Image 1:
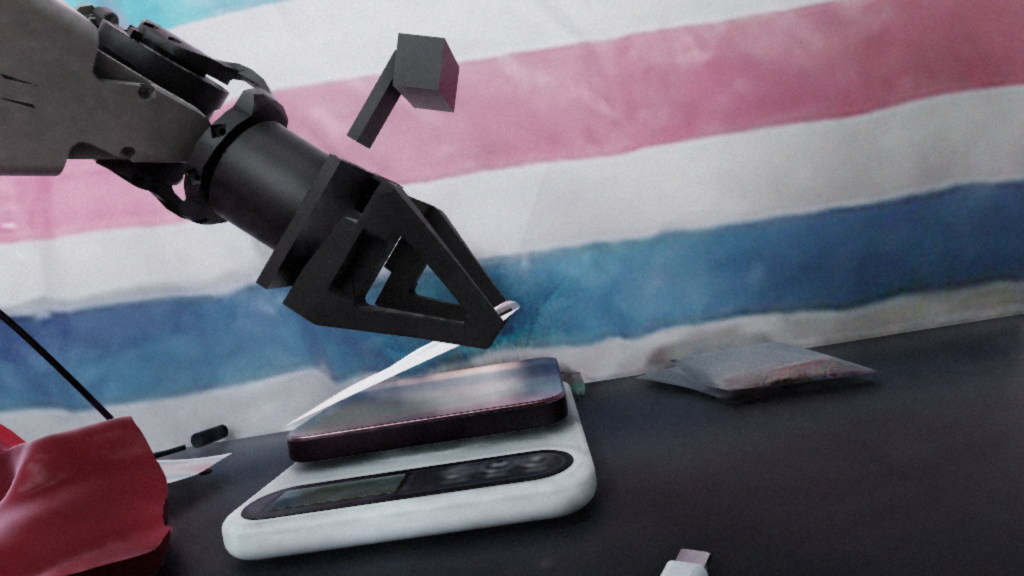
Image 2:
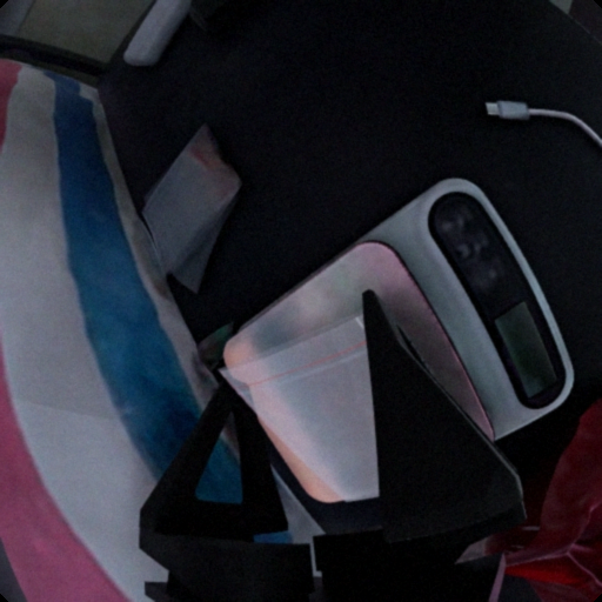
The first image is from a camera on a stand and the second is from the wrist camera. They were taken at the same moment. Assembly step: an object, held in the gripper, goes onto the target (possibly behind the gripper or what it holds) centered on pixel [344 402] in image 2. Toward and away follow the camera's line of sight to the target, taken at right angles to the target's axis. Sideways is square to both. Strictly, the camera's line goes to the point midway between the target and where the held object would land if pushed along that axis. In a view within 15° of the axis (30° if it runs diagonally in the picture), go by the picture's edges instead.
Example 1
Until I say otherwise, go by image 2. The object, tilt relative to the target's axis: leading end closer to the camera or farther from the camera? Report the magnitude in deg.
8 degrees closer
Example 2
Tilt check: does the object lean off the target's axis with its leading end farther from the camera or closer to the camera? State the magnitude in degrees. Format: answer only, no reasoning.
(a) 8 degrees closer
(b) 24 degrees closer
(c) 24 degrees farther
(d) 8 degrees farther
a
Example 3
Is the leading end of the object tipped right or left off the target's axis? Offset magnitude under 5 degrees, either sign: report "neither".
left
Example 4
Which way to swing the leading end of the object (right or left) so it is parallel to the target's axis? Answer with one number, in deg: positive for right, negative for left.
14
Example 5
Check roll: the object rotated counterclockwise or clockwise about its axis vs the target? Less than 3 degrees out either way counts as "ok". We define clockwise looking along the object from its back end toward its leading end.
ok
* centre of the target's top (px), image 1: [442, 389]
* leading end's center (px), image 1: [416, 360]
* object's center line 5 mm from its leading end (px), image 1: [412, 351]
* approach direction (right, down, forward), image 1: [0.16, 0.99, 0.02]
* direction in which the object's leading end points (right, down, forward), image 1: [0.43, 0.90, 0.01]
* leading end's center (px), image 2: [355, 430]
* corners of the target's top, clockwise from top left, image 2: [215, 348], [379, 227], [502, 452], [315, 506]
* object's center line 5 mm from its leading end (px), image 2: [353, 438]
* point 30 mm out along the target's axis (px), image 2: [321, 431]
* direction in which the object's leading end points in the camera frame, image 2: [0.29, -0.35, 0.89]
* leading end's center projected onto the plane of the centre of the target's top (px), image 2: [365, 412]
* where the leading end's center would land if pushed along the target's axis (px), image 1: [422, 395]
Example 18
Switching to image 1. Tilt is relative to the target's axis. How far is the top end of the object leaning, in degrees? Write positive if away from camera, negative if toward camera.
+3°
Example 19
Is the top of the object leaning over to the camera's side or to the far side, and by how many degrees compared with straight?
To the far side, 3 degrees.
